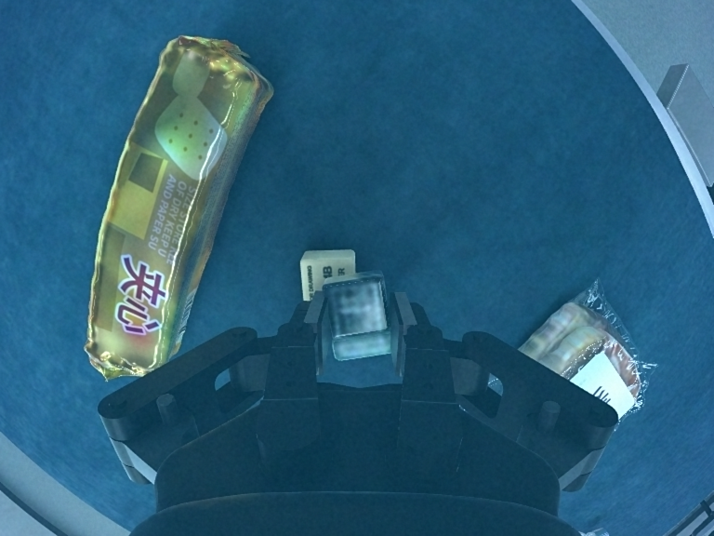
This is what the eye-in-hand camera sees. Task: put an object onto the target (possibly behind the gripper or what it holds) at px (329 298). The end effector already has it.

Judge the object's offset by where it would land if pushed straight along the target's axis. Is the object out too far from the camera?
Yes

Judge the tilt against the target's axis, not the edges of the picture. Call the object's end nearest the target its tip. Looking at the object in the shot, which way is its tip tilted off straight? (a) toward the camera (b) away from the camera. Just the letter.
b

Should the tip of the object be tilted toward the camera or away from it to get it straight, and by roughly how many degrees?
Toward the camera, 8.8°

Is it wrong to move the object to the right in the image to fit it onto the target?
Yes

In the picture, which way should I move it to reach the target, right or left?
left

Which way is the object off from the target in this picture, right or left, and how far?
Right, 14.8 mm

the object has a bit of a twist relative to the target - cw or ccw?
ccw
